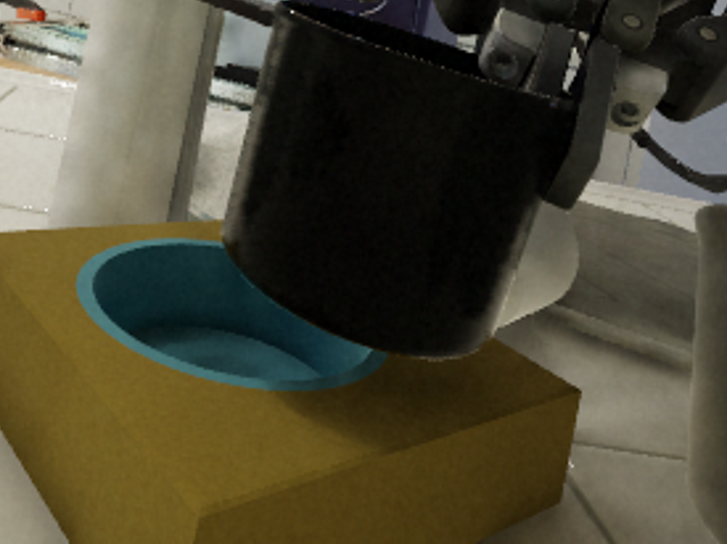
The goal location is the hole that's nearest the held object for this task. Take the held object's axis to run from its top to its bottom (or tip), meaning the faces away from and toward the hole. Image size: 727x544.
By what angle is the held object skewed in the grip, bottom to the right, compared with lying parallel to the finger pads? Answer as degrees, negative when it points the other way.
+3.9
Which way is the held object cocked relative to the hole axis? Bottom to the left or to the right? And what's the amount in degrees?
5.4 degrees left
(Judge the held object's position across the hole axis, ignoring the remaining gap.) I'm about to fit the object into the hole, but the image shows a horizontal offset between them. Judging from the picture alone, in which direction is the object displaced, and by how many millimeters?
Right, 28.3 mm.
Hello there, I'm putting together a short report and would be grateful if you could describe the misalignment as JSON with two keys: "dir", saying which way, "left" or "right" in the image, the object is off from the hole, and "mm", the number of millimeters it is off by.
{"dir": "right", "mm": 28.3}
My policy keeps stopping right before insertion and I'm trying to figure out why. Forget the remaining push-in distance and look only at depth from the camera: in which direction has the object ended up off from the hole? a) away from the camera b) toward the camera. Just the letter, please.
b
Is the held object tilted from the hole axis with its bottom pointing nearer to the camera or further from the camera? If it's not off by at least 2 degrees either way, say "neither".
neither
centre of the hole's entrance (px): (234, 301)
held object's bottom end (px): (351, 283)
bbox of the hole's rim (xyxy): [92, 244, 373, 380]
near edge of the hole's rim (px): (209, 370)
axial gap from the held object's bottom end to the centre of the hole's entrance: 16.6 mm
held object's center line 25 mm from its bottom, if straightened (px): (372, 183)
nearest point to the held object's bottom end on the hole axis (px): (248, 239)
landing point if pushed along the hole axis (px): (337, 350)
